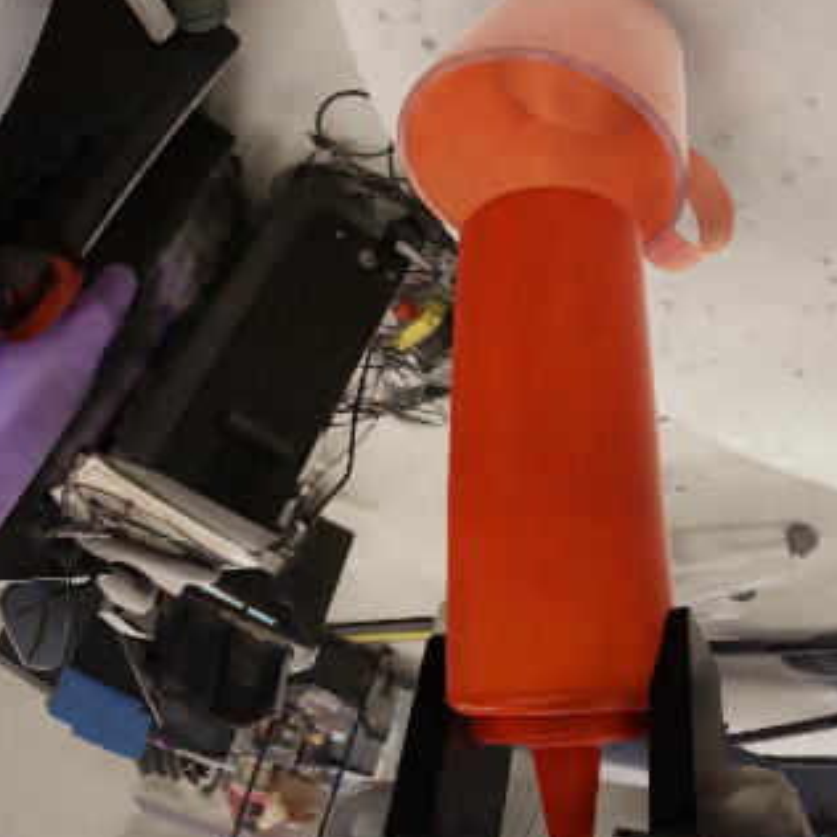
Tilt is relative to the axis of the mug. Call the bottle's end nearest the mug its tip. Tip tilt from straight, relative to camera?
3° toward the camera.

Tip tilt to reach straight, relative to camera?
3° away from the camera.

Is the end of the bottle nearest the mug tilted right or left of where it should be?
left

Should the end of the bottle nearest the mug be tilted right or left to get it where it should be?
right

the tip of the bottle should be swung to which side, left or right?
right

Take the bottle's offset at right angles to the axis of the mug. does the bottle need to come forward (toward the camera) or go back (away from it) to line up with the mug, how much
forward, 4.0 mm

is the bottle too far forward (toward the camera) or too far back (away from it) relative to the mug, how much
too far back, 4.0 mm

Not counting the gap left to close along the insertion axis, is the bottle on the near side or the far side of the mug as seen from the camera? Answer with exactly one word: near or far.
far

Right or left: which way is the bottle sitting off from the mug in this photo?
right

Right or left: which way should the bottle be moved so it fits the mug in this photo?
left

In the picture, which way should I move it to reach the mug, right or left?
left
